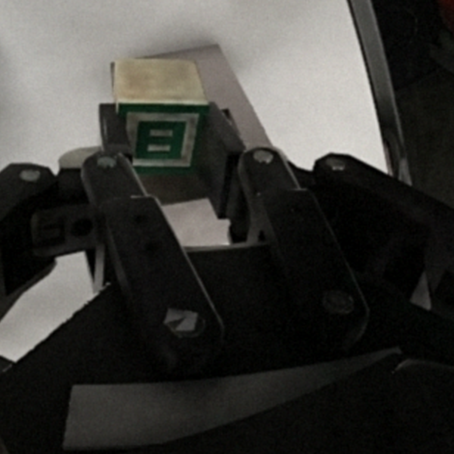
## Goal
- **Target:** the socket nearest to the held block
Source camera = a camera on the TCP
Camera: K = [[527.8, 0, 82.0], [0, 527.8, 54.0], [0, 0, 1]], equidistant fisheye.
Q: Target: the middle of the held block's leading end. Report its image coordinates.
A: (152, 147)
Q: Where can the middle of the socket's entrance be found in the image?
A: (199, 134)
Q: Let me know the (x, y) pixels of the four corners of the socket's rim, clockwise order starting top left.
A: (156, 121), (228, 107), (247, 150), (166, 165)
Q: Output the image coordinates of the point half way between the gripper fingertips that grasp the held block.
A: (156, 130)
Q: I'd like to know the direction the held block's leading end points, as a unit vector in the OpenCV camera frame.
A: [-0.02, 0.87, 0.50]
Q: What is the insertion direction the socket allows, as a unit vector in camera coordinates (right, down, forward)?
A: [0.19, 0.89, 0.41]
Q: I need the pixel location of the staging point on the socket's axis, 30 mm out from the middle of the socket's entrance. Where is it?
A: (192, 64)
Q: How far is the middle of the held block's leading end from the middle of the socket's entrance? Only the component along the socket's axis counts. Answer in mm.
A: 6 mm
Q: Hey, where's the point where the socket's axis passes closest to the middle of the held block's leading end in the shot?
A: (198, 121)
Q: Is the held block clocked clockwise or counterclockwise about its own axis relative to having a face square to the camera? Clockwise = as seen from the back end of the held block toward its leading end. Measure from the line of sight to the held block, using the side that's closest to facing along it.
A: counterclockwise
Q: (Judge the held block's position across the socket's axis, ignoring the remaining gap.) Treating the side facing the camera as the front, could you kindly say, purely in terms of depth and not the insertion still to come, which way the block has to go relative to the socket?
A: Toward the back
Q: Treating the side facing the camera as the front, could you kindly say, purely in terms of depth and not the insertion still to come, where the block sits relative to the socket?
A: In front of it
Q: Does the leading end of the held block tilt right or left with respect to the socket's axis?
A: left
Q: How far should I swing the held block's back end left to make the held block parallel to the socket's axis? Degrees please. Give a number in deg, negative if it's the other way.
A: 13
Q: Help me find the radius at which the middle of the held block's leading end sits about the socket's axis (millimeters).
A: 22 mm
